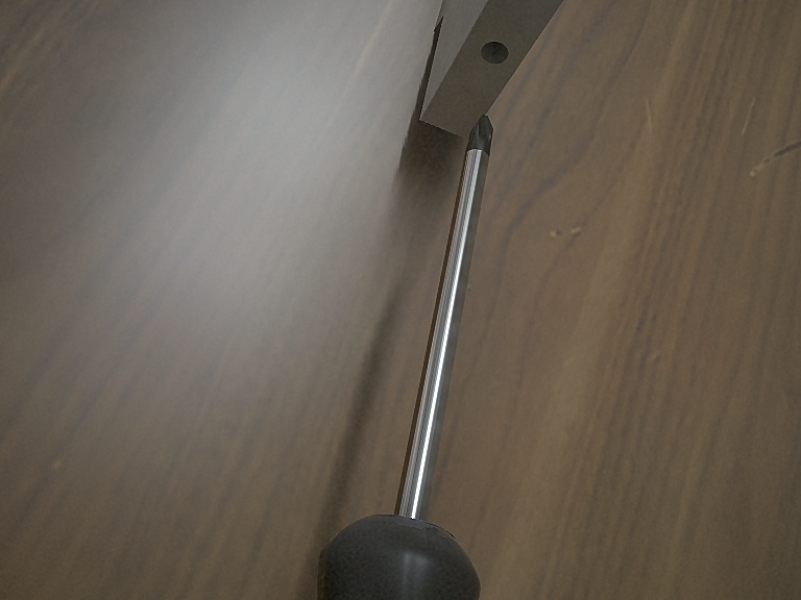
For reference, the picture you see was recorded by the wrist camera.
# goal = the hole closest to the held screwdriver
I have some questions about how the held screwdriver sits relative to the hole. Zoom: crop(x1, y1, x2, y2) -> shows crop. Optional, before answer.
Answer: crop(370, 0, 610, 240)
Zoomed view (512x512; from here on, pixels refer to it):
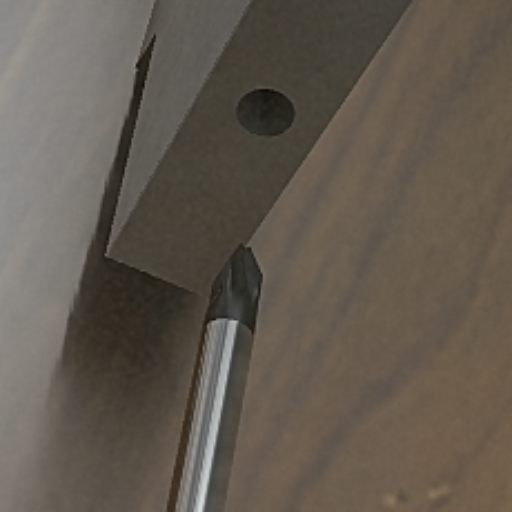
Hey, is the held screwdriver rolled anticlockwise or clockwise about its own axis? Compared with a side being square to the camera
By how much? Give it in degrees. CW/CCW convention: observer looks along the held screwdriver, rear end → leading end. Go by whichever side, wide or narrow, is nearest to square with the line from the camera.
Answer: 18° clockwise
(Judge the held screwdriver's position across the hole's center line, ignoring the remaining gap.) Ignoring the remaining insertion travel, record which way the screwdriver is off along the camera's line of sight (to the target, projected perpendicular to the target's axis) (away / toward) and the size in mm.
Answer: Toward, 2.4 mm
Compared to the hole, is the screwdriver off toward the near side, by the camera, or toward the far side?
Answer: Toward the near side, 2.4 mm.
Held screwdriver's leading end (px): [243, 249]
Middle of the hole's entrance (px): [265, 113]
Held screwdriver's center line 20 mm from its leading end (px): [219, 378]
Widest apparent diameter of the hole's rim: 59 px
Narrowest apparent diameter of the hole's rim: 47 px
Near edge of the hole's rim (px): [269, 88]
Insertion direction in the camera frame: [0.18, -0.84, 0.50]
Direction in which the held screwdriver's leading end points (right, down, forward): [0.19, -0.84, 0.51]
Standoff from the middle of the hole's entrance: 26.3 mm
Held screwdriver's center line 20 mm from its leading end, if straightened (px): [221, 379]
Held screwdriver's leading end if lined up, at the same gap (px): [240, 263]
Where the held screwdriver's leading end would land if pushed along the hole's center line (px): [269, 97]
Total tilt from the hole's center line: 1°
